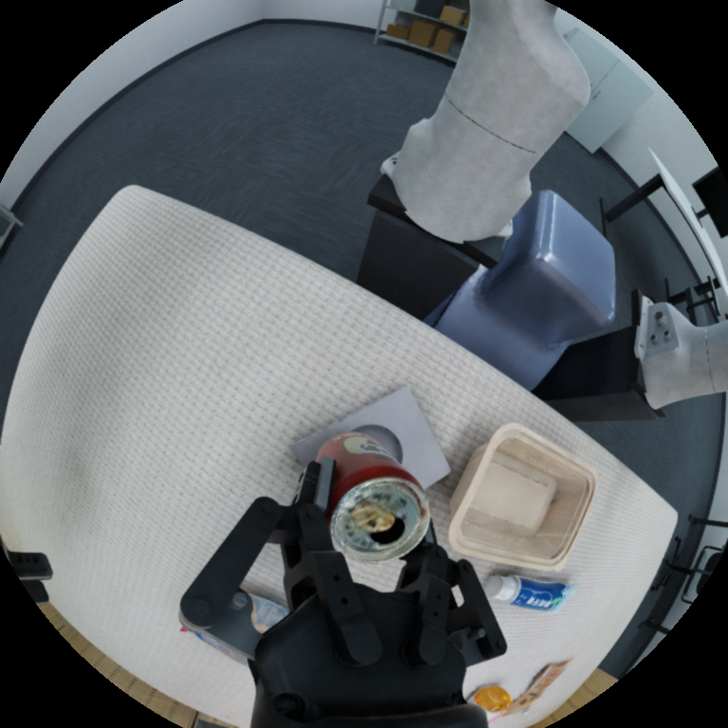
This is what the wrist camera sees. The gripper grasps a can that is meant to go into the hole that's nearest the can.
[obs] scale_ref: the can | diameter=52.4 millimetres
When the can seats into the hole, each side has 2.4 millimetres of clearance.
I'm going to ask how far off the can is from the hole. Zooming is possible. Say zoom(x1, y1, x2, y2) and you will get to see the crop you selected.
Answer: zoom(240, 340, 450, 550)
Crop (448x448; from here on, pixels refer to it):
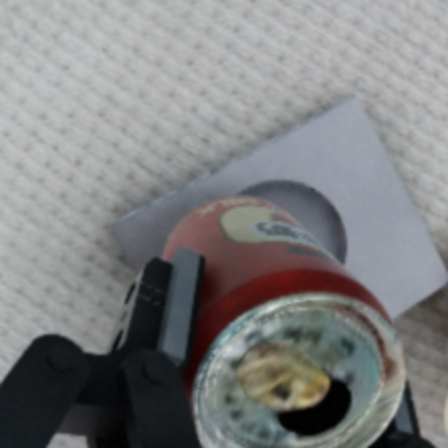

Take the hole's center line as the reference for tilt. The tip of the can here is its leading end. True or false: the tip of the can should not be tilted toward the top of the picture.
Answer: True

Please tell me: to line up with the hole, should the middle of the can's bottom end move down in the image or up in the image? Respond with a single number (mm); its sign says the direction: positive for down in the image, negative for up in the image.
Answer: -0.1

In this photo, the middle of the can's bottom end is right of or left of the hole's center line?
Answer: Left

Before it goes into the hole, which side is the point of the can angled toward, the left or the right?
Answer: It's angled toward the left.

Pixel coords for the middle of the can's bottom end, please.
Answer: (236, 266)

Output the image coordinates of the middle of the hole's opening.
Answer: (279, 249)

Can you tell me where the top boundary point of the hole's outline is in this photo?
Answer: (279, 179)

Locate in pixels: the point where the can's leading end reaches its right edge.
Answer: (308, 262)

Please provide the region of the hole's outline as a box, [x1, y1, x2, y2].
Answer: [208, 179, 347, 316]

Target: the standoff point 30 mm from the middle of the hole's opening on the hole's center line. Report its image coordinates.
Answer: (292, 262)

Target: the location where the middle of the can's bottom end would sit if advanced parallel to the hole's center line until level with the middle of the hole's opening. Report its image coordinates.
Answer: (228, 250)
